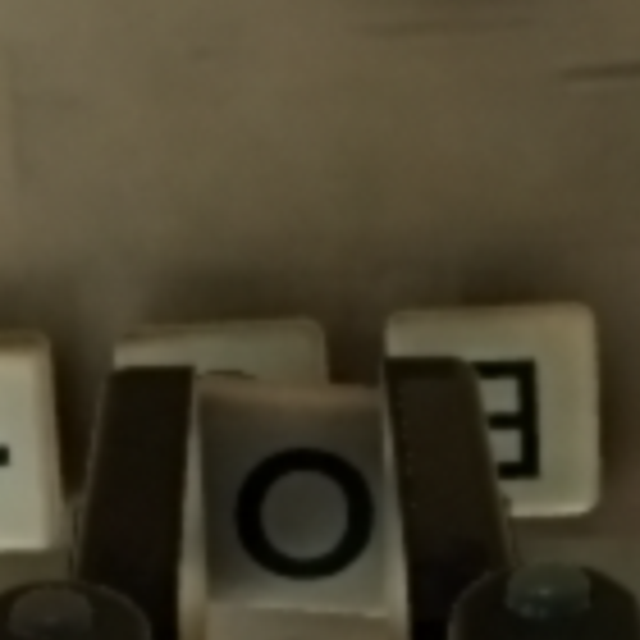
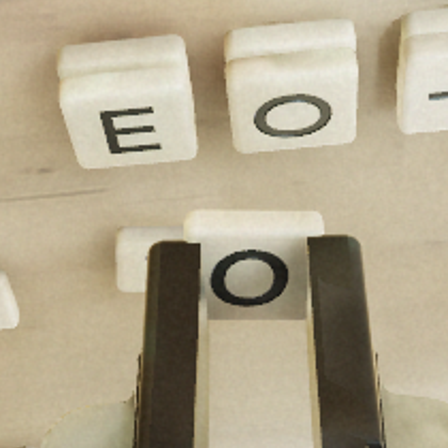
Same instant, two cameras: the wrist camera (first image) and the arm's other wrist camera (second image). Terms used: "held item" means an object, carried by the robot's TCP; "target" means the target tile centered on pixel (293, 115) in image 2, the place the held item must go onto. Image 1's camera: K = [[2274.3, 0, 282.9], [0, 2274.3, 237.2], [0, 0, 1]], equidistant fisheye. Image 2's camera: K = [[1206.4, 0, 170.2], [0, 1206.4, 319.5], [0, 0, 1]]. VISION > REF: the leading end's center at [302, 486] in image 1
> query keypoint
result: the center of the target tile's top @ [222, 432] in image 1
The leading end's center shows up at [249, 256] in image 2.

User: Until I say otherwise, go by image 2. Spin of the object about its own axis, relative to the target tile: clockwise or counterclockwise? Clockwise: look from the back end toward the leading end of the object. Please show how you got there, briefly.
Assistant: Across its leading end, its midline runs from [182, 256] to [315, 257]
Matched to the target tile, that would run from [183, 263] to [316, 250]
So it's rolled about 8° clockwise
=> Clockwise
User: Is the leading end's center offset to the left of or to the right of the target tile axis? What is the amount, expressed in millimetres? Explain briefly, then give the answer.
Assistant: Leading end at [249, 256], target tile at [293, 115]
Gap along the axis ≈ 23.2 mm
Pushed straight on, it lands at [238, 123]
Its miss has a component of 55.4 px left
Scale that way ≈ 6.68 px/mm
Offset = 55.4 / 6.68 = 8.3 mm
=> Left, 8.3 mm
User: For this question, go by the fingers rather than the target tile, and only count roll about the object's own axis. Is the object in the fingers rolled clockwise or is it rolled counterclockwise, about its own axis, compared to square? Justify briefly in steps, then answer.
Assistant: Across its leading end, its midline runs from [182, 256] to [315, 257]
Square in the fingers, that would run from [182, 260] to [316, 252]
So it's rolled about 6° clockwise
=> Clockwise
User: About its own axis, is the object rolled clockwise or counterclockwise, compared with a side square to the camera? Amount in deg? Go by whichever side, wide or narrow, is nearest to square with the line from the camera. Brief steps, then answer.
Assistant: Across its leading end, its midline runs from [182, 256] to [315, 257]
Square to the camera, that would run from [182, 261] to [316, 251]
So it's rolled about 7° clockwise
=> Clockwise, 7°
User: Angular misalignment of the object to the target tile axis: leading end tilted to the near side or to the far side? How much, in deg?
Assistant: Far side, 14°
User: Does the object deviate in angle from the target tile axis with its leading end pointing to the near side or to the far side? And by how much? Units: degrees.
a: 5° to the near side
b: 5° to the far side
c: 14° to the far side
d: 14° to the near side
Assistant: c
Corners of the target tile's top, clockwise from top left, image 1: [110, 335], [320, 323], [333, 528], [126, 538]
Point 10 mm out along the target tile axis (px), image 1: [213, 458]
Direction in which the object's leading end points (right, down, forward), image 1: [0.03, -0.37, 0.93]
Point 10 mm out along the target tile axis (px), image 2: [299, 171]
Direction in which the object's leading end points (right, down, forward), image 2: [-0.01, -0.76, 0.64]
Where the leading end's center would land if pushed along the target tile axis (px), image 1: [313, 422]
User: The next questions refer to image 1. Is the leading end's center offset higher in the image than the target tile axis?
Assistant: Yes
